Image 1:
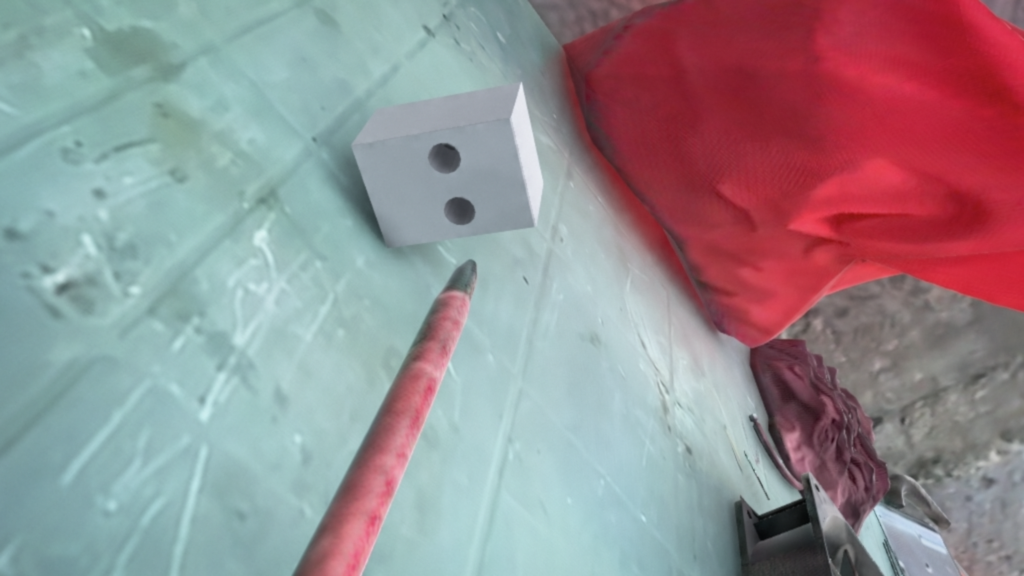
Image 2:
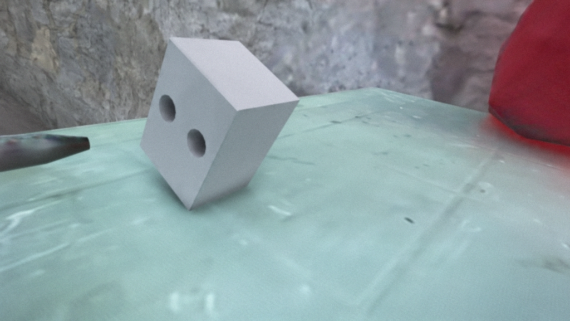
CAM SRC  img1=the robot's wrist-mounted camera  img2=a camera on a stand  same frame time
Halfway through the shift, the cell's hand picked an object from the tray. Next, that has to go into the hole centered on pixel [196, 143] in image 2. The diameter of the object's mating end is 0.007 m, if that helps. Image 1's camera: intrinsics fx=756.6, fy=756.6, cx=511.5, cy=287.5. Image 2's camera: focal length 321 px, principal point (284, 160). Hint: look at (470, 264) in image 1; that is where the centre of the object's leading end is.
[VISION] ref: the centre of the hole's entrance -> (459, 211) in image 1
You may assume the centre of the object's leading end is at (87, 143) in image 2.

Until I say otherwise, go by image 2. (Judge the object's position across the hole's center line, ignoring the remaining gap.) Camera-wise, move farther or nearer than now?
Farther
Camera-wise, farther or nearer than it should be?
Nearer
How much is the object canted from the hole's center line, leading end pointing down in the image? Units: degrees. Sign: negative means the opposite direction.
+5
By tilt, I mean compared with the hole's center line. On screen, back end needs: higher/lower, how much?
Lower, 5°
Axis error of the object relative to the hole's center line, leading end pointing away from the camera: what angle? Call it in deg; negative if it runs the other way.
-5
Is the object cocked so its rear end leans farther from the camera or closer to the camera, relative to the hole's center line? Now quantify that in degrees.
5° farther
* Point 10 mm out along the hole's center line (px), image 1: (453, 228)
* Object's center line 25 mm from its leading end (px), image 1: (448, 312)
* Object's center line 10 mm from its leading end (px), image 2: (31, 149)
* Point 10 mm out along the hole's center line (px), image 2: (168, 150)
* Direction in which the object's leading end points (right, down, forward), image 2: [0.69, -0.17, 0.71]
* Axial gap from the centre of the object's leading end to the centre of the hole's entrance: 32.2 mm
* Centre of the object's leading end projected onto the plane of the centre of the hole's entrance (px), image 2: (203, 121)
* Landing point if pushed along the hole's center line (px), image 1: (487, 205)
